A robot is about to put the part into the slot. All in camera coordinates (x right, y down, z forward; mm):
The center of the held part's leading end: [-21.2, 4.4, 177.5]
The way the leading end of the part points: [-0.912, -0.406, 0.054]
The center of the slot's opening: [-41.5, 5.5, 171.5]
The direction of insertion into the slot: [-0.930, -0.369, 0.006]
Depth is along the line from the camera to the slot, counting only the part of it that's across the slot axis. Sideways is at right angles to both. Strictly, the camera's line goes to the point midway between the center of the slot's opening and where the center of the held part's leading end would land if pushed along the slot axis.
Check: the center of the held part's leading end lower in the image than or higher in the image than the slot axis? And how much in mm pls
higher, 9.0 mm

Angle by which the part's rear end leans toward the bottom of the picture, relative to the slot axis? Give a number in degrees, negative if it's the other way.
2.6

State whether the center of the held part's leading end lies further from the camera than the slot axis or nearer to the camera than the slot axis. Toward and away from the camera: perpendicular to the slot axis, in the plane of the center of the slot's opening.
further

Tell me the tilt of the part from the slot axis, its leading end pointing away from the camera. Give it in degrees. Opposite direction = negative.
2.6
